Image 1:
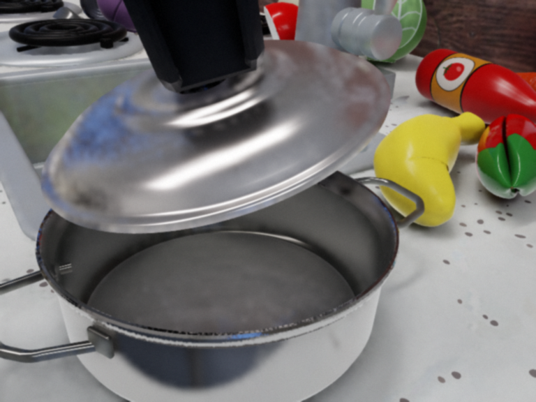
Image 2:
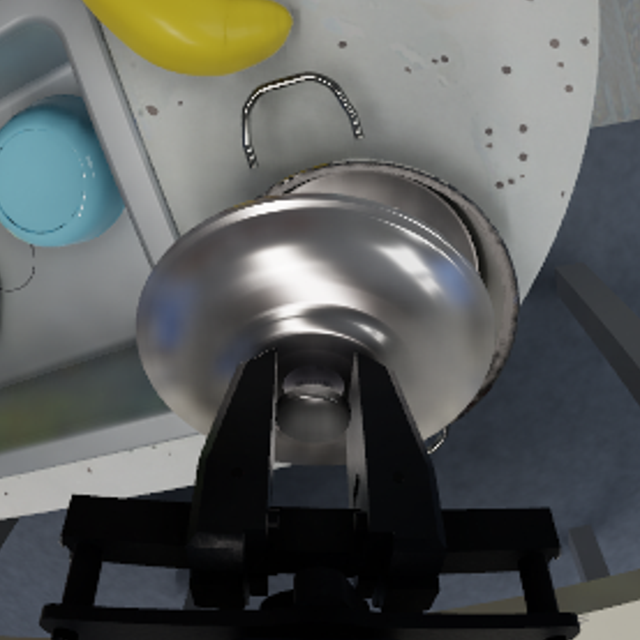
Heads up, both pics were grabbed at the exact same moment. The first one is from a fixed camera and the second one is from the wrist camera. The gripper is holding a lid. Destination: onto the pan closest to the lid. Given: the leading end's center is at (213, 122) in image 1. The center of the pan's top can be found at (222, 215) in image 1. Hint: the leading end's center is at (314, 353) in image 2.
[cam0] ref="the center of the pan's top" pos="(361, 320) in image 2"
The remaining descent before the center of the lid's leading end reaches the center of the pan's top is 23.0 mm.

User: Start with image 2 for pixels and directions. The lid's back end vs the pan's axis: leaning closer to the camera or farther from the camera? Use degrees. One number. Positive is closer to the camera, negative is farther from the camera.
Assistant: -16
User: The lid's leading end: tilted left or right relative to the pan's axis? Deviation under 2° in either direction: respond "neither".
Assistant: Left
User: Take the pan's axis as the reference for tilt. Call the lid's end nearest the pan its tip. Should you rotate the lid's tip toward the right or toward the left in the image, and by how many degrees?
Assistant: Toward the right, 4°
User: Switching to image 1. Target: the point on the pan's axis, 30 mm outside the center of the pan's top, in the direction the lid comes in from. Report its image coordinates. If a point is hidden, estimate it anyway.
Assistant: (221, 113)
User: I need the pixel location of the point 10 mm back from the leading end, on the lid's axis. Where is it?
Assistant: (203, 90)
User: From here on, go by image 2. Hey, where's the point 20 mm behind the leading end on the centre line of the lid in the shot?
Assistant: (312, 407)
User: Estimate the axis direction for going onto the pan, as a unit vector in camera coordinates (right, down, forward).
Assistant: [0.05, -0.49, 0.87]
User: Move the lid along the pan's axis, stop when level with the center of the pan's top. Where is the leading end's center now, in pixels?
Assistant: (320, 319)
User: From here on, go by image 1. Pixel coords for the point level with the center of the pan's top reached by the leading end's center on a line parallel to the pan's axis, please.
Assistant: (215, 194)
